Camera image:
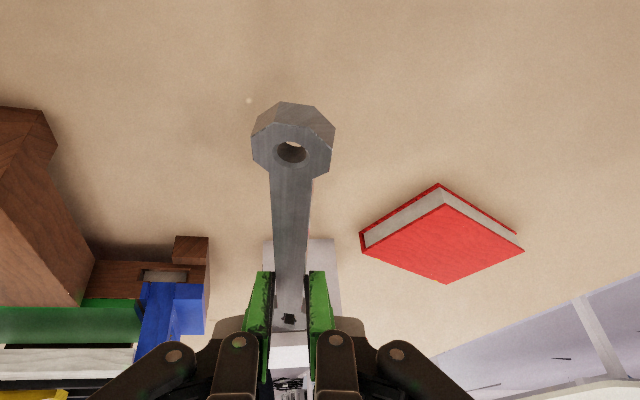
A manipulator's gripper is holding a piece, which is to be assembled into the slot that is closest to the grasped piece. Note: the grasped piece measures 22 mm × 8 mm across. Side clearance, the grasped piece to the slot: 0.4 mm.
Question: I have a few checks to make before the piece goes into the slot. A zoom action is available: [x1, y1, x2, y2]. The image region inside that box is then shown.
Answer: [250, 230, 370, 350]
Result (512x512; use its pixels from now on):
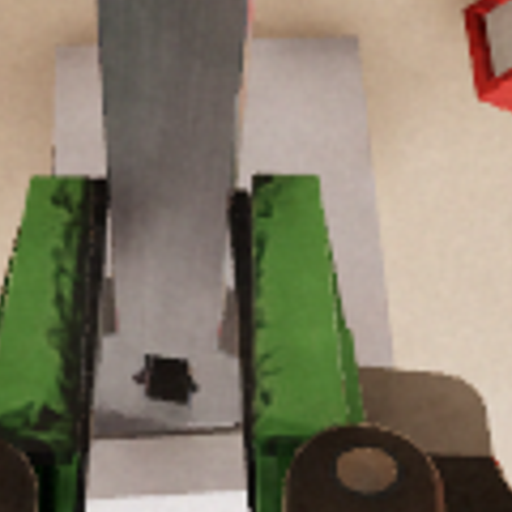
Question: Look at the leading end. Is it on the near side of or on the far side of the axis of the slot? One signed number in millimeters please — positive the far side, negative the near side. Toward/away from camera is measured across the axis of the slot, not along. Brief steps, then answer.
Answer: Leading end at [171, 389], slot at [162, 399]
Gap along the axis ≈ 22.9 mm
Pushed straight in, it lands at [172, 441]
Its miss has a component of 42.2 px to the near side
Scale that way ≈ 6.85 px/mm
Offset = 42.2 / 6.85 = 6.2 mm
Answer: -6.2
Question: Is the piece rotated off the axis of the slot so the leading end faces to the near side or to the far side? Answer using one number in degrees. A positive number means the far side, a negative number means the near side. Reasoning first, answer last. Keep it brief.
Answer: Leading end at [171, 389]
50 mm back along its center line: [174, 243]
If it were straight, that would be at [168, 236]
The difference has a component of 7.5 px to the near side
At about 8.67 px/mm, that's 7.5 / 8.67 = 0.9 mm
Its tail end leans asin(0.9 / 50) = 1° that way, so its leading end points to the far side
Answer: 1
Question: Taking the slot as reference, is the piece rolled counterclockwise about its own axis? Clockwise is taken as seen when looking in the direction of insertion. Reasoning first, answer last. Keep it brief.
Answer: Across its leading end, its midline runs from [116, 380] to [226, 398]
Matched to the slot, that would run from [115, 392] to [226, 386]
So it's rolled about 12° clockwise
Answer: no
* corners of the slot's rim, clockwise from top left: [85, 374], [238, 366], [240, 425], [84, 434]
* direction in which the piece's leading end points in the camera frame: [-0.07, 0.59, 0.81]
